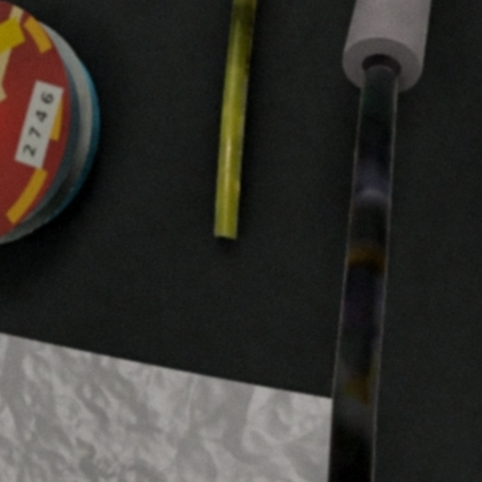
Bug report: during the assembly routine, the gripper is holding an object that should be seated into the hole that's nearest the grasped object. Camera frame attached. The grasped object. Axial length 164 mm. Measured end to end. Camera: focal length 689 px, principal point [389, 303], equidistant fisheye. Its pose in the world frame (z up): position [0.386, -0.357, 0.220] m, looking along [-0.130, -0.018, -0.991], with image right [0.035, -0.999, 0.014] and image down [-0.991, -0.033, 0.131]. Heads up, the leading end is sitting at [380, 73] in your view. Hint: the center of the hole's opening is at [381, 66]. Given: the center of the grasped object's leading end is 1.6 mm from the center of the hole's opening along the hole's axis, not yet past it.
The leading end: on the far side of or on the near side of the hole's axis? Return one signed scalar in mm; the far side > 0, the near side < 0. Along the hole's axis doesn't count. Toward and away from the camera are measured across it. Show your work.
Leading end at [380, 73], hole at [381, 66]
Gap along the axis ≈ 1.6 mm
Pushed straight in, it lands at [381, 68]
Its miss has a component of 1.6 px to the far side
Scale that way ≈ 3.13 px/mm
Offset = 1.6 / 3.13 = 0.5 mm
Answer: 0.5

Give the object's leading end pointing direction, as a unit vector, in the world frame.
[0.85, -0.03, -0.52]

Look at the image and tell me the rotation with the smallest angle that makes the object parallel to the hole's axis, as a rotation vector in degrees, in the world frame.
[-2, 4, -3]

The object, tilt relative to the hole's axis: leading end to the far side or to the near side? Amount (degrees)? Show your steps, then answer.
Leading end at [380, 73]
50 mm back along its center line: [366, 268]
If it were straight, that would be at [347, 259]
The difference has a component of 7.2 px to the far side
At about 2.69 px/mm, that's 7.2 / 2.69 = 2.7 mm
Its rear end leans asin(2.7 / 50) = 3° that way, so its leading end points to the near side
Answer: 3° to the near side

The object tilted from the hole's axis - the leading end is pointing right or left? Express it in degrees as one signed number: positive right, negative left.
-4

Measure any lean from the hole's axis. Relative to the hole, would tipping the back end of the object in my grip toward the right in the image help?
No
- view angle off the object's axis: 47°
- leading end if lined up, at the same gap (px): [380, 71]
